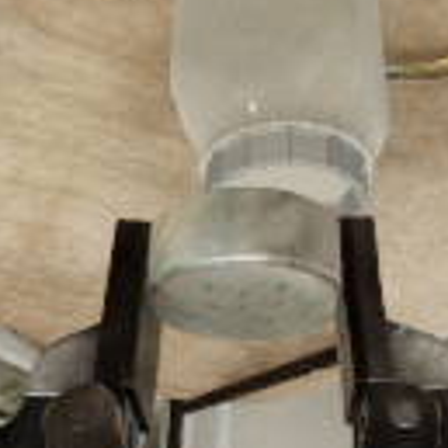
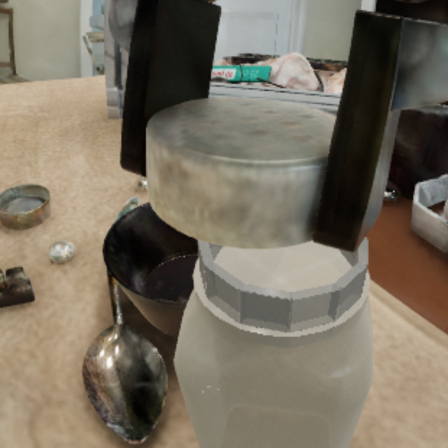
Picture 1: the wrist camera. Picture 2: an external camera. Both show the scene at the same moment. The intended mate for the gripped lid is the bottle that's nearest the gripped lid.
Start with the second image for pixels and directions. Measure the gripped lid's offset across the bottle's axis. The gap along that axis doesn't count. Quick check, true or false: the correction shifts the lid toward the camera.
True

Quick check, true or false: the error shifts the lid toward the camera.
False

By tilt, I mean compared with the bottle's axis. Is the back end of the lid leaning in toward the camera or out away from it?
away

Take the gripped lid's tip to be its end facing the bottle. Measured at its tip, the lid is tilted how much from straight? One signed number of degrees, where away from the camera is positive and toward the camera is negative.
-2°

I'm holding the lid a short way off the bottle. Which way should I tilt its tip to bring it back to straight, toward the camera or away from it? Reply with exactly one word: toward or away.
away

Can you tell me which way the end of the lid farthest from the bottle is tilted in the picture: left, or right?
Right

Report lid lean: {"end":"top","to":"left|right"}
{"end":"top","to":"right"}

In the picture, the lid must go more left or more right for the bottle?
More right

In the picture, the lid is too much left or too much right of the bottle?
Too much left
